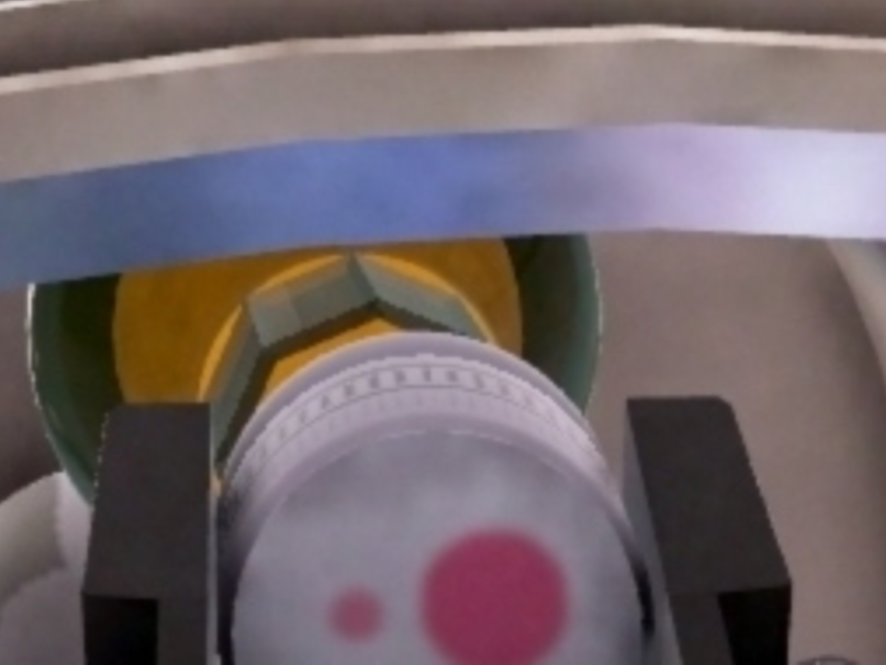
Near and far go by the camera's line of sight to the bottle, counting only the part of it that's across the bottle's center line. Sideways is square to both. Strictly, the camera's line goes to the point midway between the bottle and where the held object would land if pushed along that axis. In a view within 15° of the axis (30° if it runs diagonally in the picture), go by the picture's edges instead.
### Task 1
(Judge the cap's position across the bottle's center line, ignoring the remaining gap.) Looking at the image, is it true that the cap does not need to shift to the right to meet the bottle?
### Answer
Yes
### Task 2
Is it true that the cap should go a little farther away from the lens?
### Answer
No
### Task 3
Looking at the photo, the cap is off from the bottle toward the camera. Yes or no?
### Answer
No
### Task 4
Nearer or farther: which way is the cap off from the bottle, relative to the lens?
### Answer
Farther
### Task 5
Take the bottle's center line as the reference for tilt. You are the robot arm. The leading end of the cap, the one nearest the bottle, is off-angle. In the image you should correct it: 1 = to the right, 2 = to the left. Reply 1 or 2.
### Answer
2
